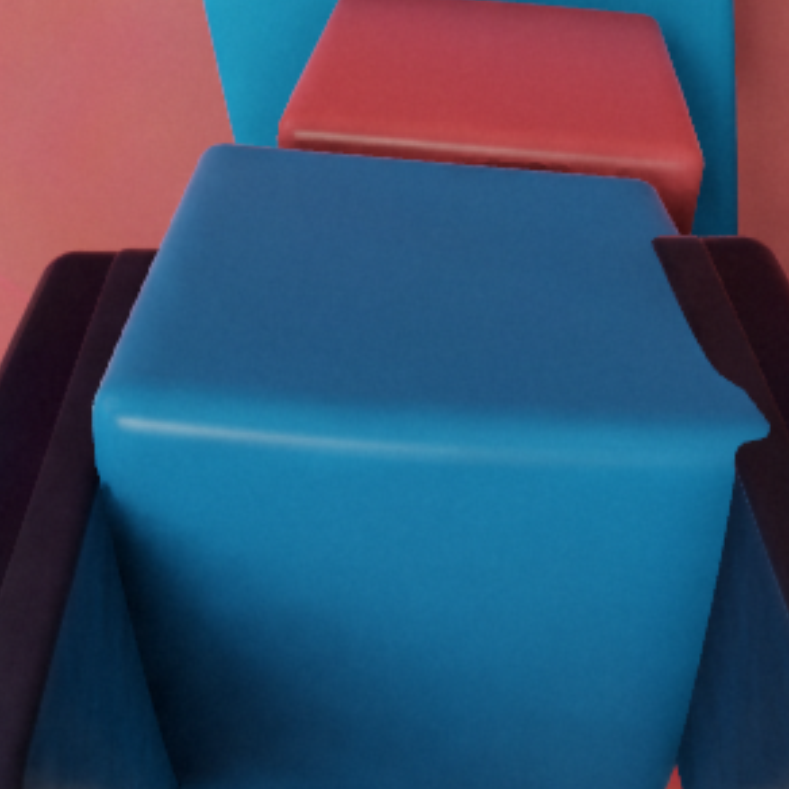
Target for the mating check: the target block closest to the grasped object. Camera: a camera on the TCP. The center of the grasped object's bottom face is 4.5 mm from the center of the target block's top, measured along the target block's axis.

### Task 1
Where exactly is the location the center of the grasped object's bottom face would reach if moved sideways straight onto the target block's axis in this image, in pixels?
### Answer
[473, 357]
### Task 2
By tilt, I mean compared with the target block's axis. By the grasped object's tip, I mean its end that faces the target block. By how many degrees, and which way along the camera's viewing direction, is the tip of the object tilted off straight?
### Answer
5° away from the camera
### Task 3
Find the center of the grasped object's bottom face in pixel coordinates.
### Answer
[412, 350]
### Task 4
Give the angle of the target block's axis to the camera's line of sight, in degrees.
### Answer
36°
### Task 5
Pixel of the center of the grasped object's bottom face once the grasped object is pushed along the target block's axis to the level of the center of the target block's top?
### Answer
[417, 313]
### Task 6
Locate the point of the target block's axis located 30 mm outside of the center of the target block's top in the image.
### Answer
[453, 658]
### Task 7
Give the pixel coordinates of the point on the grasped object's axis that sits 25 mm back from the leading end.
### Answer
[419, 616]
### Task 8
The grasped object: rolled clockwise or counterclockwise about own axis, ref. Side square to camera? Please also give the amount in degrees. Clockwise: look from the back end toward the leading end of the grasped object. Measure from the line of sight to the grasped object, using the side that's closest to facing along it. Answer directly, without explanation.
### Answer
Clockwise, 6°
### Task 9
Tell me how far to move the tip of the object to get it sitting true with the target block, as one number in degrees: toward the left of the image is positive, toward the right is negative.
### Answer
-5°
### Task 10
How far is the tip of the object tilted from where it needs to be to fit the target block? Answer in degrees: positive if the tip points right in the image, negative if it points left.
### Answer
-5°
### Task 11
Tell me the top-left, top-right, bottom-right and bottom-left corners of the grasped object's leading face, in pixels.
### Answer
[203, 133], [657, 173], [585, 519], [202, 494]
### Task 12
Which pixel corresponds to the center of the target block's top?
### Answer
[476, 319]
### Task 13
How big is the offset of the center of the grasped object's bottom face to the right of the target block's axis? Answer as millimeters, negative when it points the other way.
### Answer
-4.2
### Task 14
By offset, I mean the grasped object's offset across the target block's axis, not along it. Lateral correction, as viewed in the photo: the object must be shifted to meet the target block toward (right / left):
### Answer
Right
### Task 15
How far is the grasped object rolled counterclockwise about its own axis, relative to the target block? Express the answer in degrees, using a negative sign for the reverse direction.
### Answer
-2
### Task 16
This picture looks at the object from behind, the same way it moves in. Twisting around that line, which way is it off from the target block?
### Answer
Clockwise.
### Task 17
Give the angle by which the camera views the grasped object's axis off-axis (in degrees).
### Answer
32°
